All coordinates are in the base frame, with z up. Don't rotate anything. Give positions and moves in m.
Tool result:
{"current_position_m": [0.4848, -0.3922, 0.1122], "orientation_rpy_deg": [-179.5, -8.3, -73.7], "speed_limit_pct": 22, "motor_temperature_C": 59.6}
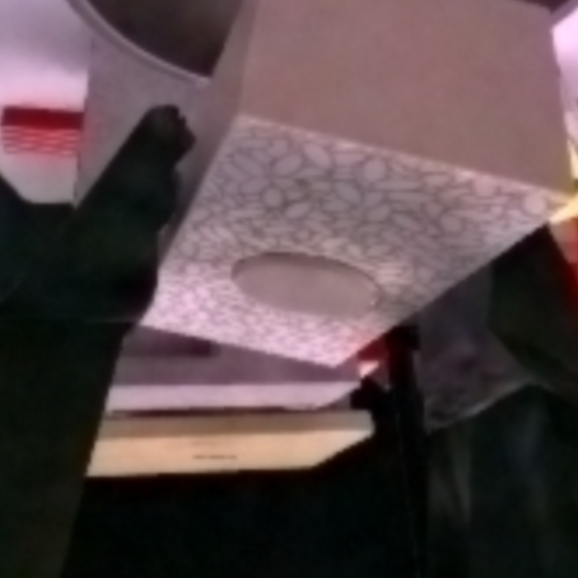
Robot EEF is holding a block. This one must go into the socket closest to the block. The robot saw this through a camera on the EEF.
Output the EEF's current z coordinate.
0.1122
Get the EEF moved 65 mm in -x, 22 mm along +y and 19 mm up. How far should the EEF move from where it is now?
[-0.0650, 0.0220, 0.0190]
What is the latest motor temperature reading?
59.6 C
